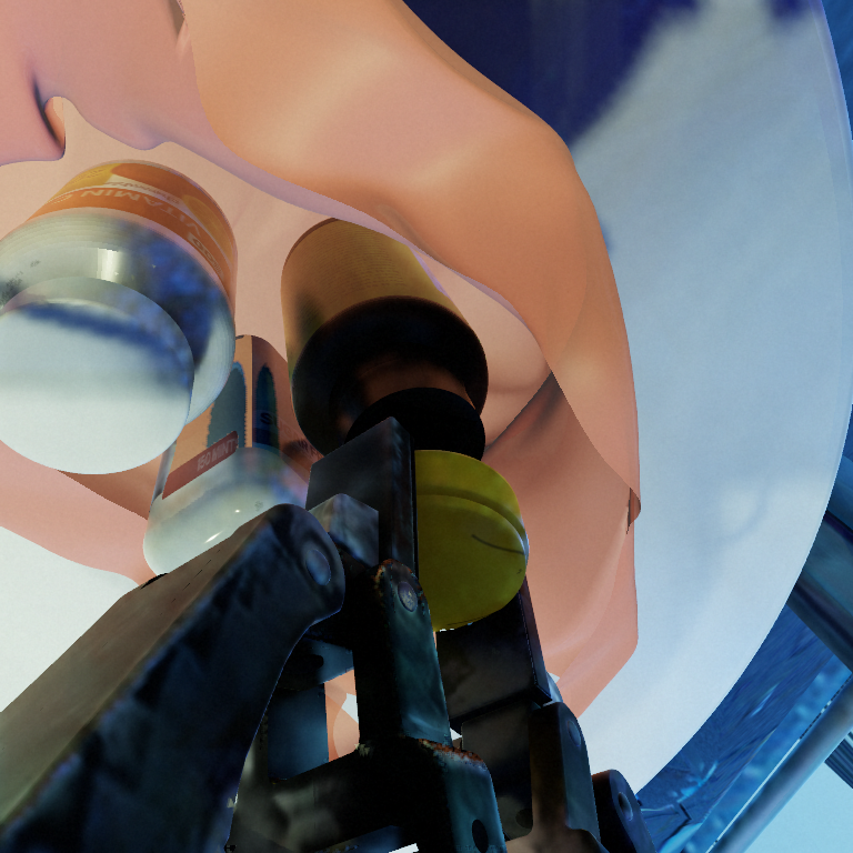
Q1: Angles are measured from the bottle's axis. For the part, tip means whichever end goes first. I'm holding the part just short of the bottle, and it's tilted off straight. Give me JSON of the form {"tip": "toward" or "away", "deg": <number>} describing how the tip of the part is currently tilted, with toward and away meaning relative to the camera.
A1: {"tip": "toward", "deg": 2}
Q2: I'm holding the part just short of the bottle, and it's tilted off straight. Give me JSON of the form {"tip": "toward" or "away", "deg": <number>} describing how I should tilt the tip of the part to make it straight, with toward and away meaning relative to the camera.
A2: {"tip": "away", "deg": 2}
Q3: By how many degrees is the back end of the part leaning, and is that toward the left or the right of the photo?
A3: 12°, toward the left.
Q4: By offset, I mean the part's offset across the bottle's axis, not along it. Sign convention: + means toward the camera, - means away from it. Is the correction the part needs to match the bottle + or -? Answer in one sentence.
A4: The correction is +.
